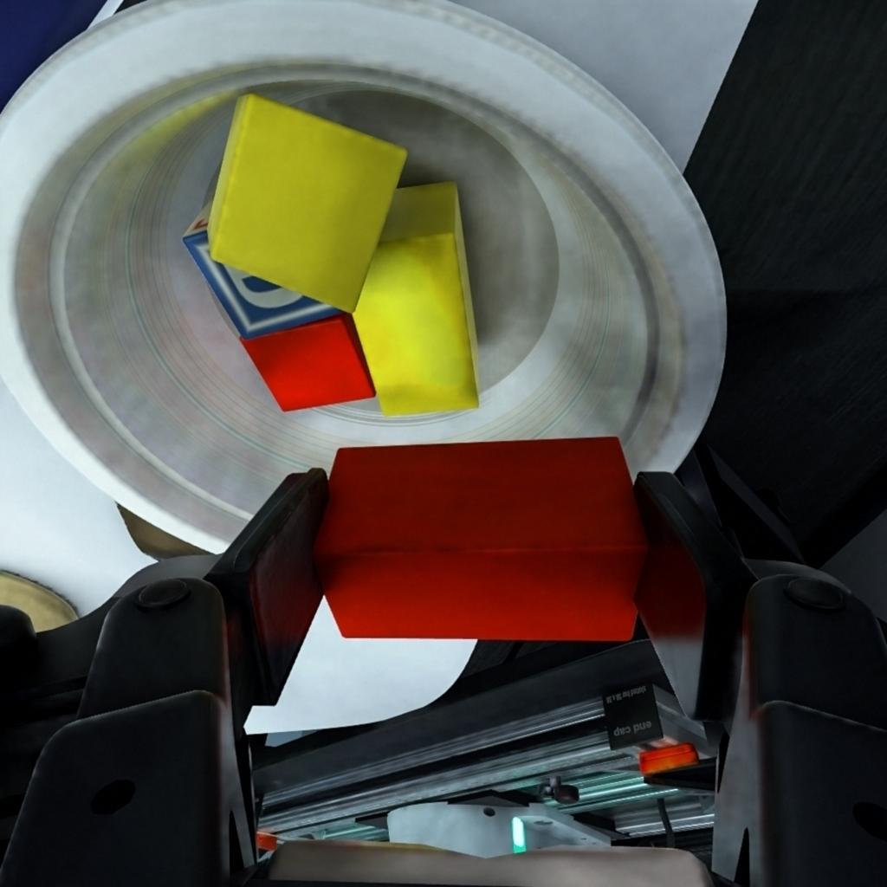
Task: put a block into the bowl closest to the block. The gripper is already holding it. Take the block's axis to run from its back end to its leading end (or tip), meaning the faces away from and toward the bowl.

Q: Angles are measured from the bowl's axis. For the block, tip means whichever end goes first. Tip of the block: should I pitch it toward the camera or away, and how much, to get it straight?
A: Toward, 7°
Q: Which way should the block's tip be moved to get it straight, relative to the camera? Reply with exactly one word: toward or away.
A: toward
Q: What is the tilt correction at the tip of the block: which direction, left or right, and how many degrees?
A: Left, 2°
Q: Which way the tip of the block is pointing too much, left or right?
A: It points too much to the right.
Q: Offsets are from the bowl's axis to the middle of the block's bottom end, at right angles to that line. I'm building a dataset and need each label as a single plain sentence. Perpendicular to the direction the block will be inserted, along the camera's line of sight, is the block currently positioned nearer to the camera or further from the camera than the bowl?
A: It is positioned further from the camera.
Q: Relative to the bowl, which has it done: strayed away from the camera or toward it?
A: away
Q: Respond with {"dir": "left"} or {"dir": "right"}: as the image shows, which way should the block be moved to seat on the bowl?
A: {"dir": "left"}
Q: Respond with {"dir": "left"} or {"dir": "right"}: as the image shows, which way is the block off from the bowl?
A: {"dir": "right"}
